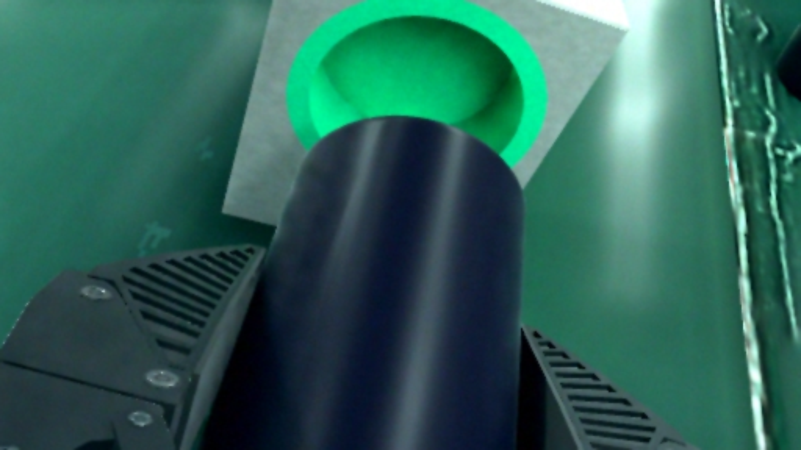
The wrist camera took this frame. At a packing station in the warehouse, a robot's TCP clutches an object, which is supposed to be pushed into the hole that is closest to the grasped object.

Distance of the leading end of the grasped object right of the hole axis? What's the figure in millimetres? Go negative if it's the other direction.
-1.0
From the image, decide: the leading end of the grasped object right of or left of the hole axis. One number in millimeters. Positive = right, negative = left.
-1.0
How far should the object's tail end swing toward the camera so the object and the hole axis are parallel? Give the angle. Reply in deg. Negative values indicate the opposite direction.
-1.7
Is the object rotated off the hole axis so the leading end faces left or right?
right
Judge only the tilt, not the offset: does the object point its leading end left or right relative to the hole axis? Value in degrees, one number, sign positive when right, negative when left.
6.4
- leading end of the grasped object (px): (408, 206)
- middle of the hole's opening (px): (416, 109)
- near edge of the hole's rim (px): (419, 15)
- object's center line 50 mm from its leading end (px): (377, 366)
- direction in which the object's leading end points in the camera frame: [0.15, -0.71, 0.69]
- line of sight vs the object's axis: 45.2°
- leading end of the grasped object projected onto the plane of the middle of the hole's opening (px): (412, 107)
